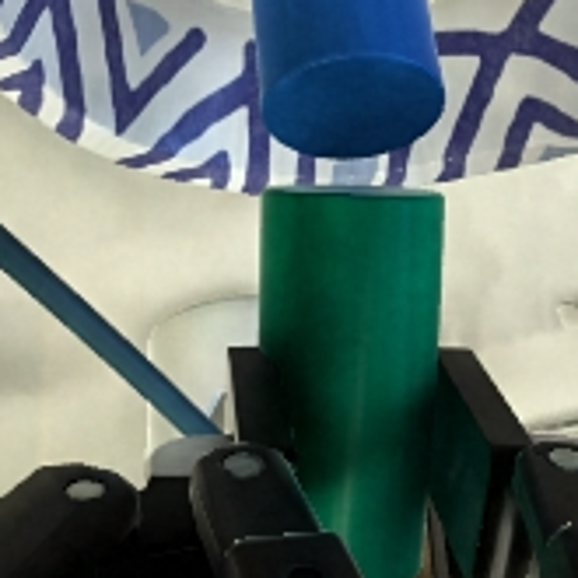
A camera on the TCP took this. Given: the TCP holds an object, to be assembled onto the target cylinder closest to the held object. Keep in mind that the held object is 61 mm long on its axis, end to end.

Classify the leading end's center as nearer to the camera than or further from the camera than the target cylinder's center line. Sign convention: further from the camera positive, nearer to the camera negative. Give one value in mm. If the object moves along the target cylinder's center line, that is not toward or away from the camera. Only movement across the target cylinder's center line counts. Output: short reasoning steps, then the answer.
Leading end at (352, 188), target cylinder at (354, 113)
Gap along the axis ≈ 12.5 mm
Pushed straight on, it lands at (344, 120)
Its miss has a component of 6.1 px further from the camera
Scale that way ≈ 3.52 px/mm
Offset = 6.1 / 3.52 = 1.7 mm
=> 1.7
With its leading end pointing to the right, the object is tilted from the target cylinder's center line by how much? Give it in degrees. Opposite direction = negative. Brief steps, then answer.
Leading end at (352, 188)
50 mm back along its center line: (340, 501)
If it were straight, that would be at (381, 512)
The difference has a component of 44.8 px to the left
At about 6.71 px/mm, that's 44.8 / 6.71 = 6.7 mm
Its tail end leans asin(6.7 / 50) = 8° that way, so its leading end points to the right
=> 8
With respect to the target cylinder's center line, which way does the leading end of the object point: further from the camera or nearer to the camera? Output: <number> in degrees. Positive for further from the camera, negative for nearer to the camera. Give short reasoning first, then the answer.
If it were straight, the object would be seen about 60° from end-on
It's seen about 93° from end-on
Its tail end leans 93 - 60 = 33° further from the camera, so its leading end points nearer to the camera
=> -33
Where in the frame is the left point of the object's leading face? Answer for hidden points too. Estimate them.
(260, 186)
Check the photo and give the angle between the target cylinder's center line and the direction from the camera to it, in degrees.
56
